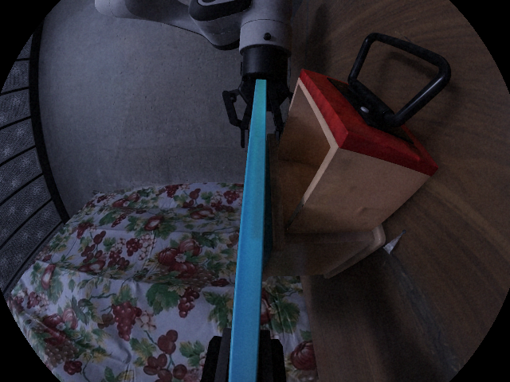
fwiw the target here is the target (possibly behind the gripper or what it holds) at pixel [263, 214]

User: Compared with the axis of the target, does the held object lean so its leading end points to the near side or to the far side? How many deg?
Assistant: near side, 1°
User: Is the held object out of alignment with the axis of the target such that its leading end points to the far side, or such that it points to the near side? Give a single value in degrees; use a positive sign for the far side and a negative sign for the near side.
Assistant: -1
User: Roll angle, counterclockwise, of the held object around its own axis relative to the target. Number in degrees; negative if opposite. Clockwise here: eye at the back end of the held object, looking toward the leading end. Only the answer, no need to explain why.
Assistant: -4
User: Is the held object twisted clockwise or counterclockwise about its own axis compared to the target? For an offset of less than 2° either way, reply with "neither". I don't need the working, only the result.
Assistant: clockwise
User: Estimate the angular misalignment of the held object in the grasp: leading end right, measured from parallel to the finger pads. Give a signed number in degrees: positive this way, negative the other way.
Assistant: +90
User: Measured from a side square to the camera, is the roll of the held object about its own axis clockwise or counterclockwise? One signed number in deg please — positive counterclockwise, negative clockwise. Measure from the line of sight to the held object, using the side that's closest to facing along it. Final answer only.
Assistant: +23
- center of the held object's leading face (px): (257,226)
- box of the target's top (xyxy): [258, 131, 272, 282]
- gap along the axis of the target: 8 mm
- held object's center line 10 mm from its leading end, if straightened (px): (249,225)
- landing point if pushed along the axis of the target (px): (264,226)
